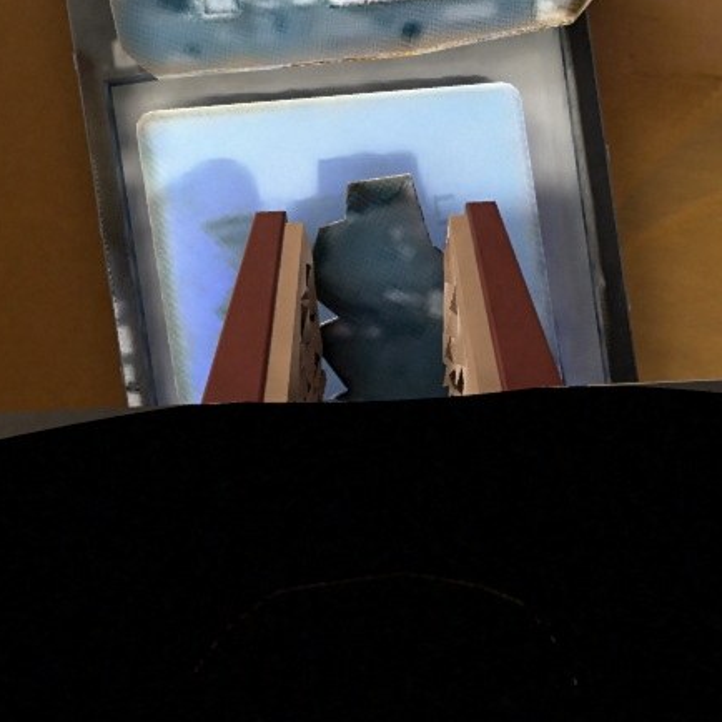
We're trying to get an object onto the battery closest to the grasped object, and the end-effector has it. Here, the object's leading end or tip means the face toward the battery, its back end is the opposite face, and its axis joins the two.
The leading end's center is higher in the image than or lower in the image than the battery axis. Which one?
lower
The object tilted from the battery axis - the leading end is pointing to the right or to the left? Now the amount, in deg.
1.4° left
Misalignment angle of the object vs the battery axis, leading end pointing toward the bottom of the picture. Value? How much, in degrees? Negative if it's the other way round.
-7.4
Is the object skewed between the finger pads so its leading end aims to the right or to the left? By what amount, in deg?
0.2° left
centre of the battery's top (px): (364, 355)
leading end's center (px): (391, 364)
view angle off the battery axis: 2.7°
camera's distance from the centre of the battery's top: 10.8 cm
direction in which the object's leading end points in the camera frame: [-0.03, -0.15, 0.99]
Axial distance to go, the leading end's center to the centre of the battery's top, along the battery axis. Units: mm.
Hard to tell from nearly end-on: probably 0 to 11 mm. A look from the side would settle it.
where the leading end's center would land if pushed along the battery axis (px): (391, 363)
